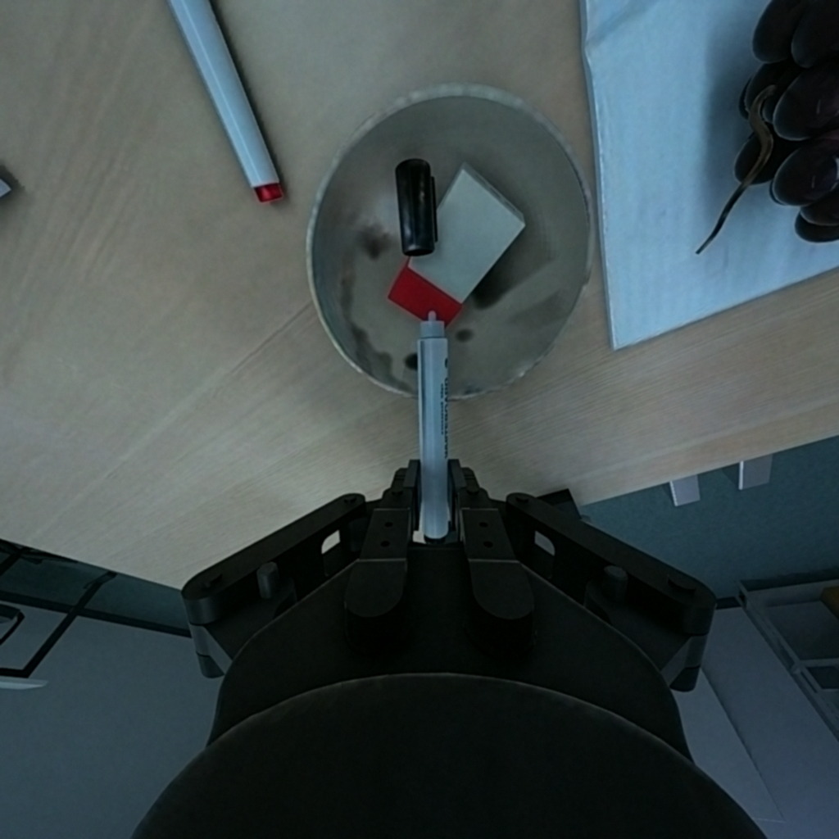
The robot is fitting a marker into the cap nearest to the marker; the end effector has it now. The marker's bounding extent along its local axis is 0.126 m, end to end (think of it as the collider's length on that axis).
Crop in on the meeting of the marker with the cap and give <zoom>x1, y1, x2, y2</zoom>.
<zoom>300, 210, 500, 410</zoom>
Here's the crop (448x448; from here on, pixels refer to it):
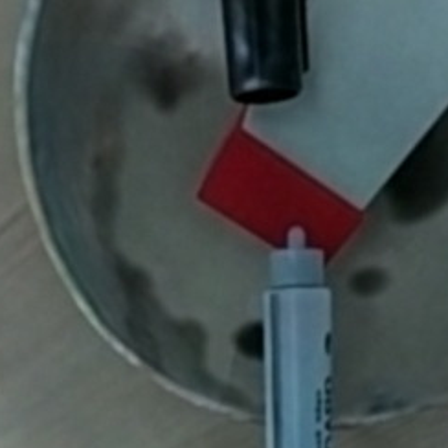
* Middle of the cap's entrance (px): (266, 96)
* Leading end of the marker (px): (296, 226)
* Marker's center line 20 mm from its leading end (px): (297, 321)
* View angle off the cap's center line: 78 degrees
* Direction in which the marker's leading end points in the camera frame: [-0.02, -0.98, -0.22]
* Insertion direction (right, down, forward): [-0.08, -0.94, -0.33]
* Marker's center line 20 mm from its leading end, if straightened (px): (302, 321)
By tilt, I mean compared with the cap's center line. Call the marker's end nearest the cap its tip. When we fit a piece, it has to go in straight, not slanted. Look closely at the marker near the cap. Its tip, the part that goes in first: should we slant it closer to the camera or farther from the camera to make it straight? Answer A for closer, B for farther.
A
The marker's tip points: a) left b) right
b
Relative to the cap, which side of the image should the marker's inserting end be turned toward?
Left
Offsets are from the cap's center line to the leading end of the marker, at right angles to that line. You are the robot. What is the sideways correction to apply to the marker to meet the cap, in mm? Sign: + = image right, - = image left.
-4 mm
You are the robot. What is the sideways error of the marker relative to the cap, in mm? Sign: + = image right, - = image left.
+4 mm
